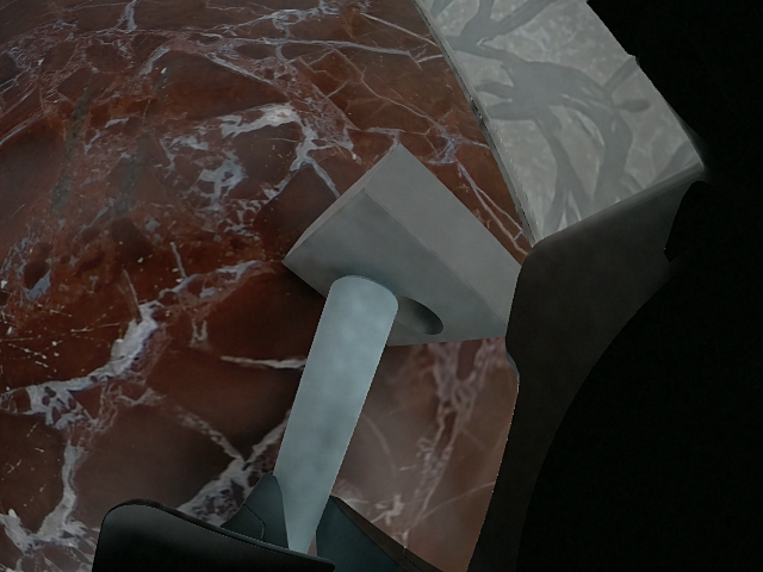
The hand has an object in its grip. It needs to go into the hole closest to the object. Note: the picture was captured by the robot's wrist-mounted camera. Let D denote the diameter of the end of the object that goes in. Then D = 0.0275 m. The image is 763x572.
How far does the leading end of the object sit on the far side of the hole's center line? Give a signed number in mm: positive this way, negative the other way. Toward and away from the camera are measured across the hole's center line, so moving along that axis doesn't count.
-7.1

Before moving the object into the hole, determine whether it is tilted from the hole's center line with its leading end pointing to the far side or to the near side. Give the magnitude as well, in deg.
Far side, 7°

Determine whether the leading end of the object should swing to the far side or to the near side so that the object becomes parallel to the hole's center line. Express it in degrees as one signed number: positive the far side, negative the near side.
-7

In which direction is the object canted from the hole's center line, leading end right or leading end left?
Left
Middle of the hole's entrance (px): [412, 315]
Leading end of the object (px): [366, 292]
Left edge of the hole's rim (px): [382, 298]
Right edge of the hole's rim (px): [441, 332]
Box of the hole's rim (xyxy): [382, 294, 443, 334]
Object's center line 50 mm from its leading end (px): [325, 411]
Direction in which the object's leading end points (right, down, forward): [0.26, -0.80, 0.54]
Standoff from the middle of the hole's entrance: 4.3 mm
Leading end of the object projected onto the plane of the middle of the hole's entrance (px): [371, 284]
